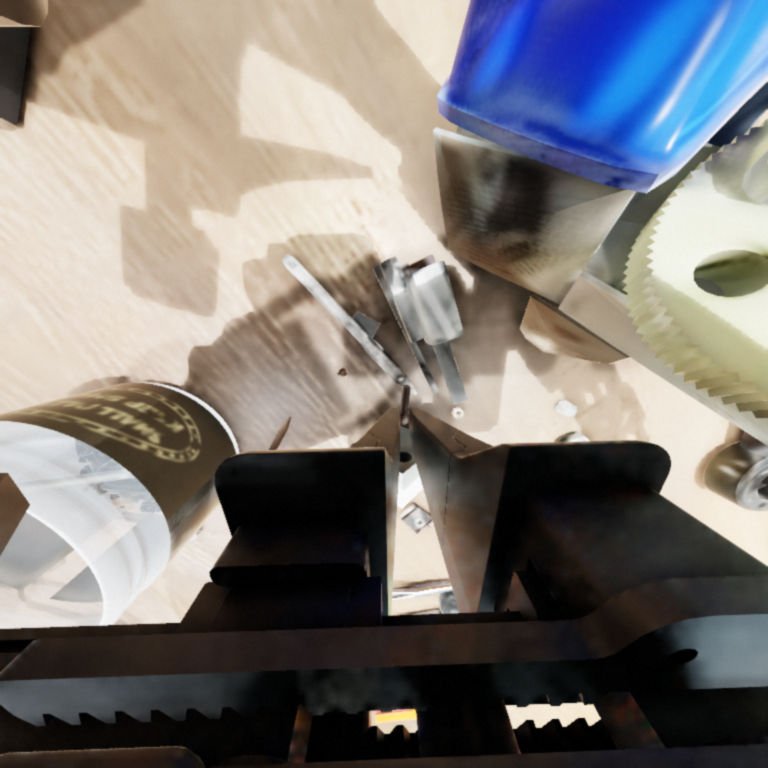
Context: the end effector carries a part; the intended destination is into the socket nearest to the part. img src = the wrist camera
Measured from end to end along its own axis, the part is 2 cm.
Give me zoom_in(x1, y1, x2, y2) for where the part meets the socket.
zoom_in(340, 320, 490, 470)
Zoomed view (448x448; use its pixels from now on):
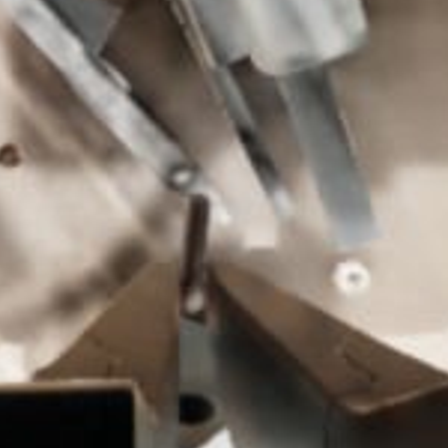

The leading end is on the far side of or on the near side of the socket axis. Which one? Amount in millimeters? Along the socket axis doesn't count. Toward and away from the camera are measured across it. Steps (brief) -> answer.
Leading end at [187, 301], socket at [188, 408]
Gap along the axis ≈ 19.6 mm
Pushed straight in, it lands at [187, 402]
Its miss has a component of 6.0 px to the far side
Scale that way ≈ 3.41 px/mm
Offset = 6.0 / 3.41 = 1.8 mm
Final answer: 1.8 mm to the far side

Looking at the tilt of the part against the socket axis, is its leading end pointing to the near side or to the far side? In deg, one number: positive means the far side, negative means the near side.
14

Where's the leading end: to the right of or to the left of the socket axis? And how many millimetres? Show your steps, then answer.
Leading end at [187, 301], socket at [188, 408]
Gap along the axis ≈ 19.6 mm
Pushed straight in, it lands at [187, 402]
Its miss has a component of 1.2 px left
Scale that way ≈ 5.75 px/mm
Offset = 1.2 / 5.75 = 0.2 mm
Final answer: 0.2 mm left

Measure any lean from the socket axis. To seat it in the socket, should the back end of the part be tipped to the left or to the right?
left

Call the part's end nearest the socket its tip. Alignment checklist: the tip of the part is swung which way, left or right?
left
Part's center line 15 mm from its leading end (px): [195, 226]
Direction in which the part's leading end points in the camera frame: [-0.04, 0.86, 0.51]
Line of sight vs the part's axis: 50°
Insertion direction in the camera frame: [0.02, 0.96, 0.28]
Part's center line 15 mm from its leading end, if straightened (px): [188, 216]
